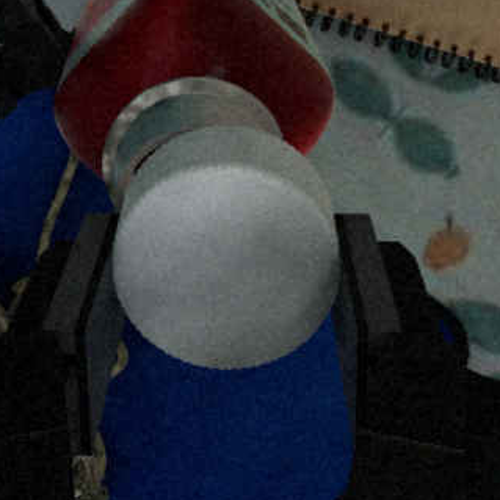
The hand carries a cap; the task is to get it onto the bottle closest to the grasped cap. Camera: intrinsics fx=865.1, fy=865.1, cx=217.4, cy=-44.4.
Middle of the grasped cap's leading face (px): x=227, y=223
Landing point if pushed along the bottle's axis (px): x=226, y=202
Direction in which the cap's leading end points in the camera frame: [0.03, -0.21, 0.98]
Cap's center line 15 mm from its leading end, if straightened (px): x=230, y=269
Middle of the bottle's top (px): x=195, y=203
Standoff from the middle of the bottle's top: 8 mm
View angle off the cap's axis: 30 deg
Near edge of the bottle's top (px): x=192, y=127

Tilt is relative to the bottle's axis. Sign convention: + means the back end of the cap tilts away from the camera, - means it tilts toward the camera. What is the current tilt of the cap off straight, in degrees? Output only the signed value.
-2

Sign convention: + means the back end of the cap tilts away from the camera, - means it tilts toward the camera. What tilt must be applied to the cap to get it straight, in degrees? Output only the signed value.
+2

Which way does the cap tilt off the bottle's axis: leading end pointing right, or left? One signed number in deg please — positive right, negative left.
3

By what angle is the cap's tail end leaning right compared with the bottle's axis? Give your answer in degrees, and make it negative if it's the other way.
-3
